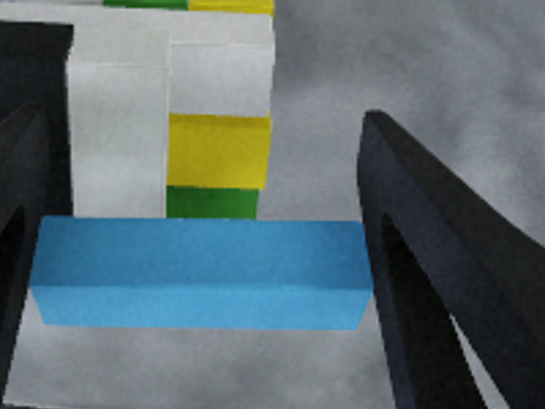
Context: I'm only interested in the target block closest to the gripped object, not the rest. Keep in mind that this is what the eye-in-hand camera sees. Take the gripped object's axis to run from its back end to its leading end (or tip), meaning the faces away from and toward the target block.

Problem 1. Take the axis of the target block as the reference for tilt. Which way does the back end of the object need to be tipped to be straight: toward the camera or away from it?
The back end needs to be tipped toward the camera.

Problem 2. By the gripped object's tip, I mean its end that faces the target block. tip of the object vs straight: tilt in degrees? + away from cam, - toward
-13°

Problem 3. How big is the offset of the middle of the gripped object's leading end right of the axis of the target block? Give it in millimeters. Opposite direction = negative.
-3

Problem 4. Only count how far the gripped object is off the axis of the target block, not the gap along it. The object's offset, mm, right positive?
-3 mm

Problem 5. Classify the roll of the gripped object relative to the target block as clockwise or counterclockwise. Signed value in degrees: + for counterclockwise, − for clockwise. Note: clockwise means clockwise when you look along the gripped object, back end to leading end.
1

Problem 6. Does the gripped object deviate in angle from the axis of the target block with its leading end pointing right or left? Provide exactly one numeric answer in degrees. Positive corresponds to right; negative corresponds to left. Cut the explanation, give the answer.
0
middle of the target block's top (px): (217, 158)
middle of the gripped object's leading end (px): (200, 240)
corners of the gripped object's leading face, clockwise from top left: (41, 214), (362, 219), (346, 264), (53, 259)
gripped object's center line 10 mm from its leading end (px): (200, 308)
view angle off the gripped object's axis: 66 deg
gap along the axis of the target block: 18 mm
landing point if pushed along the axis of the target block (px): (202, 157)
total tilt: 13 deg
